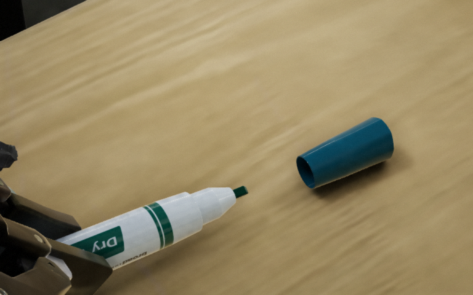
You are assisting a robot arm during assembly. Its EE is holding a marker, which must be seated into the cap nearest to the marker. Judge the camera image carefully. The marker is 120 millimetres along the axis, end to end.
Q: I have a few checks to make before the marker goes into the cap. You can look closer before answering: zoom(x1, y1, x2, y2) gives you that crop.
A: zoom(160, 120, 330, 290)
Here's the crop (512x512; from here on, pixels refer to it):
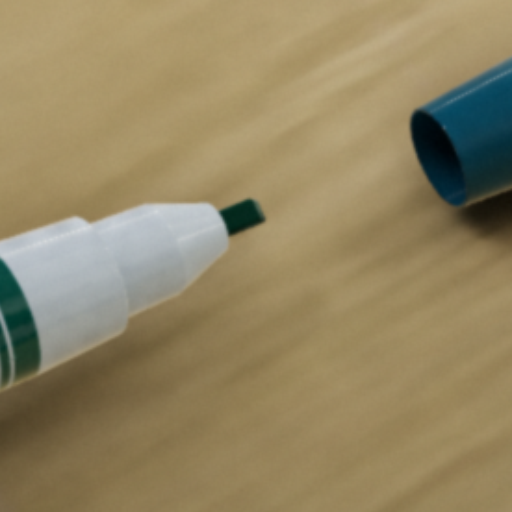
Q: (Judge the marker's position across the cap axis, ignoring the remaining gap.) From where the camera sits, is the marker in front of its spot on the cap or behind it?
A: in front
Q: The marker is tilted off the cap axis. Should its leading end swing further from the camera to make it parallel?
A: No
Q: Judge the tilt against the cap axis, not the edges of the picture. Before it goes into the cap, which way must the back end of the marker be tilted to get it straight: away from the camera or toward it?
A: The back end must be tilted 3.4° away from the camera.
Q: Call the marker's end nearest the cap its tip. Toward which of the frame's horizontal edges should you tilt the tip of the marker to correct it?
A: Toward the top edge
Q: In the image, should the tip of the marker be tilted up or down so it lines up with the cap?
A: up
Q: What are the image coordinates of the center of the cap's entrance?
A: [438, 158]
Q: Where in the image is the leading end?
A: [265, 207]
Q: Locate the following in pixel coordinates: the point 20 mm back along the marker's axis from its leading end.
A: [126, 264]
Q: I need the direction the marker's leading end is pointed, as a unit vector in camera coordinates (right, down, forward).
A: [0.86, -0.34, 0.39]
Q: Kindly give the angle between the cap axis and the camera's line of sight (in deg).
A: 68.9
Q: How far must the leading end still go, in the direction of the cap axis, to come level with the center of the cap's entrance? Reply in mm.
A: 24.8 mm
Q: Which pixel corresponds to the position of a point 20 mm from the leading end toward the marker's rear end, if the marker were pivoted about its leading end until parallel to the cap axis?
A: [126, 271]
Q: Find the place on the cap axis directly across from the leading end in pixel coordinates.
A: [270, 235]
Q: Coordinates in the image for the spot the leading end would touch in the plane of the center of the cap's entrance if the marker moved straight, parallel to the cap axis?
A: [434, 130]
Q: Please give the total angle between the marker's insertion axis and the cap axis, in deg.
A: 4.1
